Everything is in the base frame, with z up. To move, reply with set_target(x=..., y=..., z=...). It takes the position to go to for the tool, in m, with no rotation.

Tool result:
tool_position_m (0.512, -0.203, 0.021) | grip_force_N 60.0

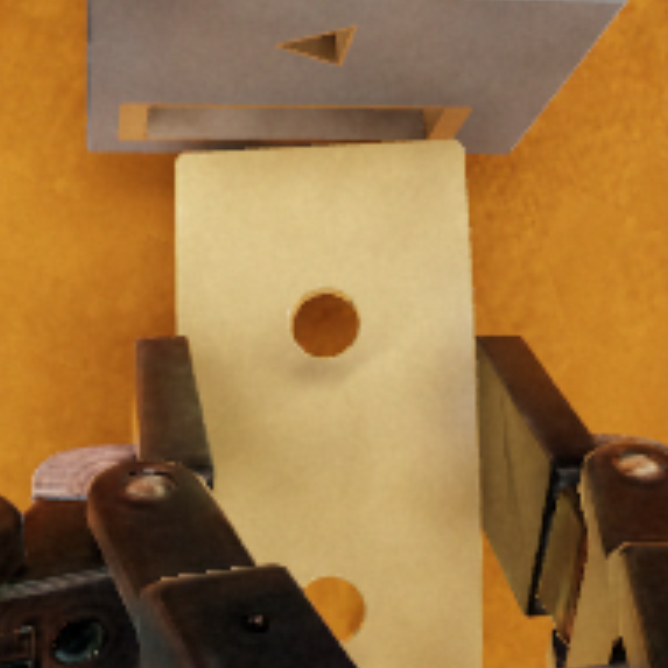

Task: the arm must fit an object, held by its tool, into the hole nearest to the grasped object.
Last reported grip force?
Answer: 60.0 N
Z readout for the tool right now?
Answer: 0.021 m
